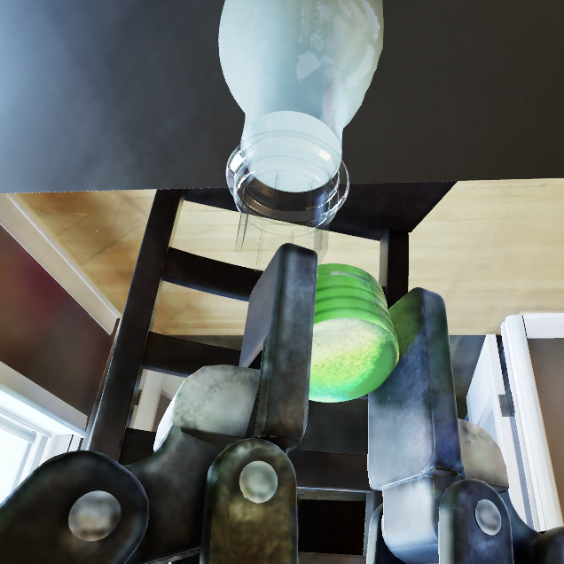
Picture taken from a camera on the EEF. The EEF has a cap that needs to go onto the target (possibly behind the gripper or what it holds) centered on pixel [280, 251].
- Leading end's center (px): (328, 308)
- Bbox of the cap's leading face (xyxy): [271, 261, 384, 347]
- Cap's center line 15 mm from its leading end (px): (337, 356)
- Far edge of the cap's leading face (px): (325, 347)
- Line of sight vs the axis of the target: 52°
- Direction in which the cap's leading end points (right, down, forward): [-0.11, -0.67, 0.74]
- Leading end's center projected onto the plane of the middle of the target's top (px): (329, 279)
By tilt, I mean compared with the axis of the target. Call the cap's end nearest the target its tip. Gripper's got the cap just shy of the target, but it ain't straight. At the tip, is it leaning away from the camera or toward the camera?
Away
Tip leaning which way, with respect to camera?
Away from the camera.
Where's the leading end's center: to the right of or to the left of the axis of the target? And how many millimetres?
Right, 11.5 mm
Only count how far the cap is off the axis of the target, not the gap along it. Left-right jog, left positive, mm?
11.5 mm
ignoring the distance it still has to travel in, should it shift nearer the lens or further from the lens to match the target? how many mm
nearer the lens, 9.4 mm
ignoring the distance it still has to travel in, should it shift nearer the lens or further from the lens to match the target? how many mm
nearer the lens, 9.4 mm
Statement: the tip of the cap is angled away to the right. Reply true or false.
false
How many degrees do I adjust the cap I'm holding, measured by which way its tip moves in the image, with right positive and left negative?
7°
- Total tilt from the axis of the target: 19°
